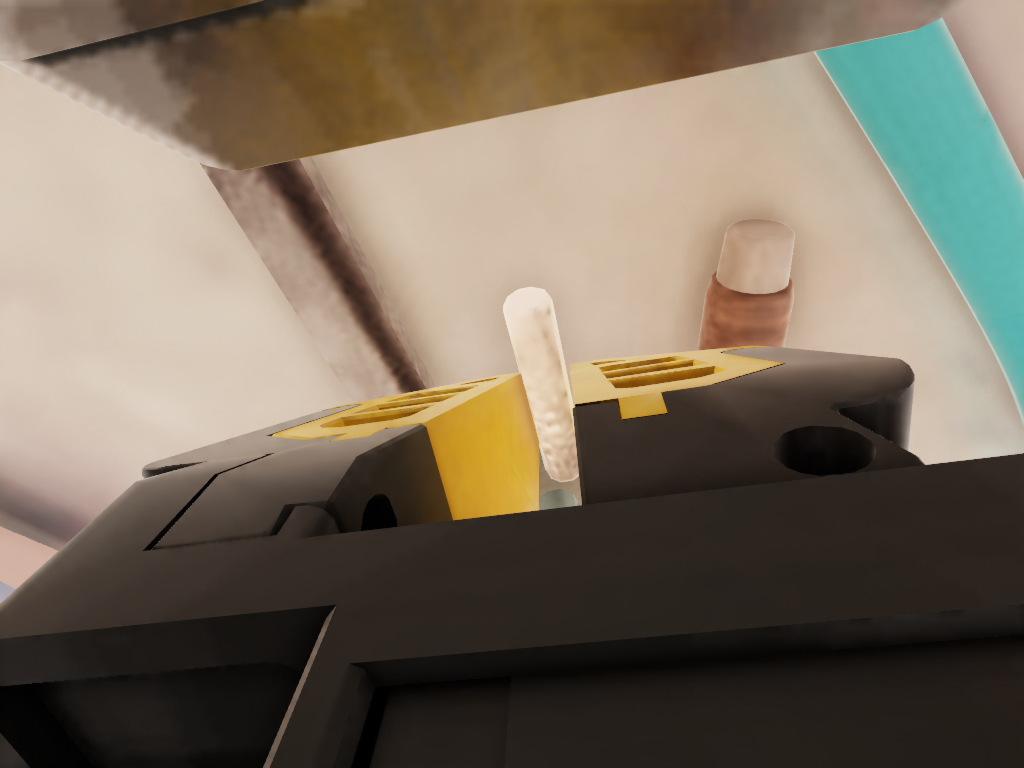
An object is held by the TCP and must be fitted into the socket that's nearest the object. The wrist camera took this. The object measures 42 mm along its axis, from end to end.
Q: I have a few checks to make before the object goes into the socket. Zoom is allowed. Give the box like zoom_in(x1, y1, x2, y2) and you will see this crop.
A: zoom_in(430, 280, 690, 540)
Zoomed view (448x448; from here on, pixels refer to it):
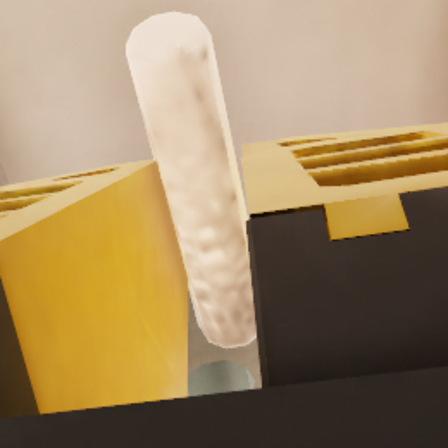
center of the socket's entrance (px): (217, 388)
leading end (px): (234, 326)
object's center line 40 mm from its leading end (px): (169, 50)
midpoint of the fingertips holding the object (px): (209, 202)
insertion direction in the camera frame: [0.21, 0.80, 0.56]
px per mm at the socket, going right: 8.0
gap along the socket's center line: 12 mm
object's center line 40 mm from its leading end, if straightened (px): (165, 24)
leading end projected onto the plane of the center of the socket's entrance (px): (250, 399)
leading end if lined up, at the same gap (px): (198, 316)
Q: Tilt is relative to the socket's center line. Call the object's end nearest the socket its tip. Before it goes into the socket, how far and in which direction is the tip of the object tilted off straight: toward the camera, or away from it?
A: 7° away from the camera
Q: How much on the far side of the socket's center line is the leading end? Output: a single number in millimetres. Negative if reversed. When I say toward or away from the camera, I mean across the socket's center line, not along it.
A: -3
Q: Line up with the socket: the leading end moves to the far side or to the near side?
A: far side
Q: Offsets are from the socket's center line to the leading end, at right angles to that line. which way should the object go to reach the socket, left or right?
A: left
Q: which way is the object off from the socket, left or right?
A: right
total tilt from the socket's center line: 7°
